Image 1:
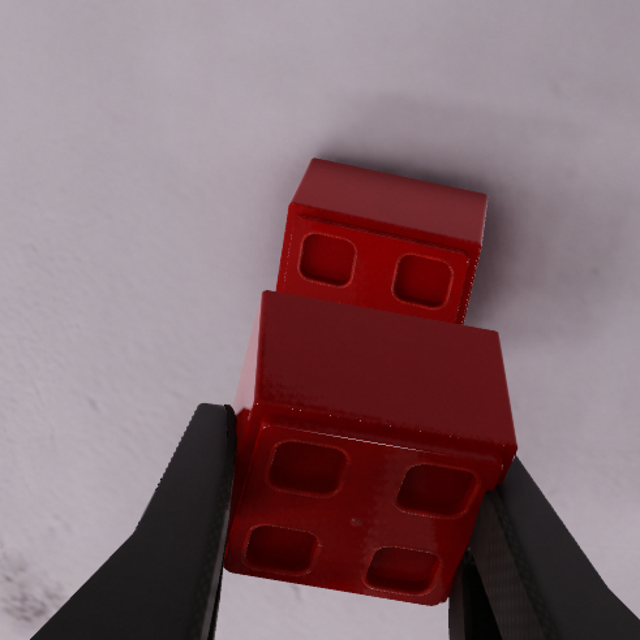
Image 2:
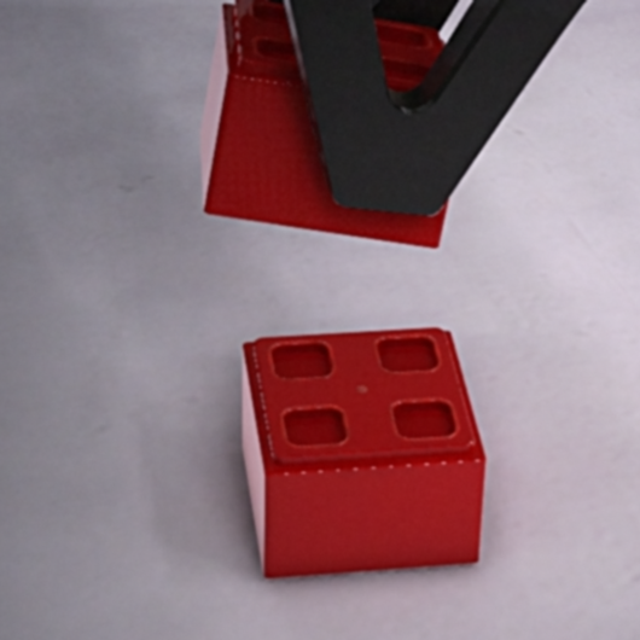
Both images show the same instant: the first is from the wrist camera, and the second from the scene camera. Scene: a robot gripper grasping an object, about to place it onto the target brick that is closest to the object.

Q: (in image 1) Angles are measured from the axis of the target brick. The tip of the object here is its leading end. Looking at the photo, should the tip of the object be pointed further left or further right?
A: It should be pointed further right.
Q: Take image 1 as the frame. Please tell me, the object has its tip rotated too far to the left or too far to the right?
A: Too far to the left.
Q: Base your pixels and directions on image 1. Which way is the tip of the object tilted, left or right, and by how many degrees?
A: Left, 12 degrees
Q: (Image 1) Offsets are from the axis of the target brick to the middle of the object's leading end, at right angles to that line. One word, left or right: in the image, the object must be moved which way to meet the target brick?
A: left
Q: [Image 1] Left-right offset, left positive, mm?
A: -1.5 mm
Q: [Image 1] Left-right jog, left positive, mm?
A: 1.5 mm
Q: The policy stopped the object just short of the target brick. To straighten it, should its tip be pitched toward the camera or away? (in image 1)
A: Its tip should be pitched away from the camera.
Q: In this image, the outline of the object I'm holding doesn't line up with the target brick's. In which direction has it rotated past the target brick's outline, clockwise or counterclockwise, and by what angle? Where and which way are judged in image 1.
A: Clockwise, 5°.
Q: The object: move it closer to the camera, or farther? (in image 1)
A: Farther
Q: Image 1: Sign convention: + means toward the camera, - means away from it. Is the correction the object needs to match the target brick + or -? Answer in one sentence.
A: The correction is -.
